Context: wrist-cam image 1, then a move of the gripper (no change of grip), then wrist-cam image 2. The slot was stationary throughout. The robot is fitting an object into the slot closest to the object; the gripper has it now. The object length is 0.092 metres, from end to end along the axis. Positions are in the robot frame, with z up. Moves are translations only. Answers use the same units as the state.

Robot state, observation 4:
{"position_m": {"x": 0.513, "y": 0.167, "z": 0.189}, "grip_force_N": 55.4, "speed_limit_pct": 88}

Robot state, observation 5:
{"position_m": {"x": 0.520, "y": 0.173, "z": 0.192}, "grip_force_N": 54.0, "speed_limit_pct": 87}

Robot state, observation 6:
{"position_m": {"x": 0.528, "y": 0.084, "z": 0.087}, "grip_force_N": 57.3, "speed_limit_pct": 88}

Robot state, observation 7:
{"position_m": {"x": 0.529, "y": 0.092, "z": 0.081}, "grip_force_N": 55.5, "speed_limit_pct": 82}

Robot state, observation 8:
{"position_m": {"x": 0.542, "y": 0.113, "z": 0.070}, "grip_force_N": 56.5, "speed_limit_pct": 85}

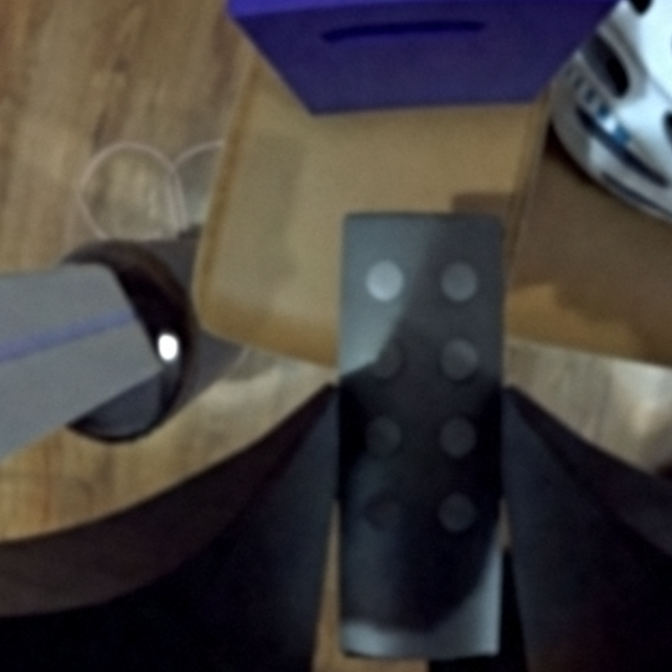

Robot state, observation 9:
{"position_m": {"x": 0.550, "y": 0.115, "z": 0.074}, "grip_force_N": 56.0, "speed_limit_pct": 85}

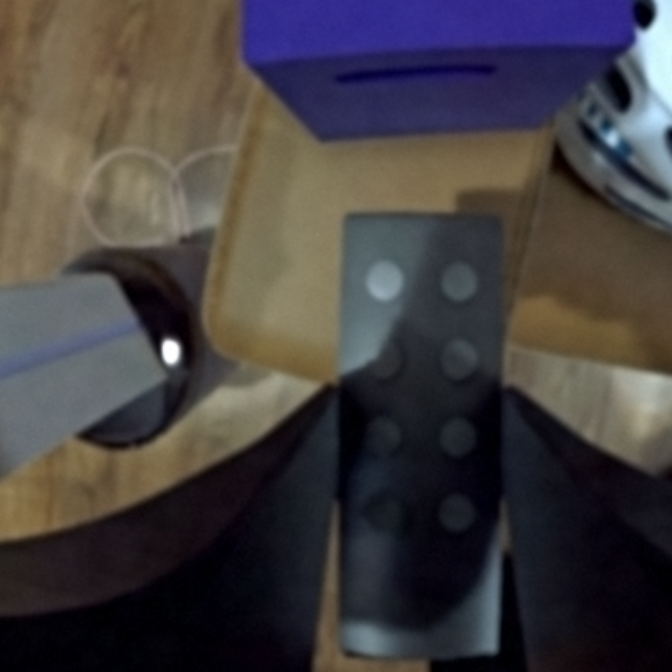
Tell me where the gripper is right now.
{"x": 0.550, "y": 0.115, "z": 0.074}
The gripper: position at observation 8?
{"x": 0.542, "y": 0.113, "z": 0.070}
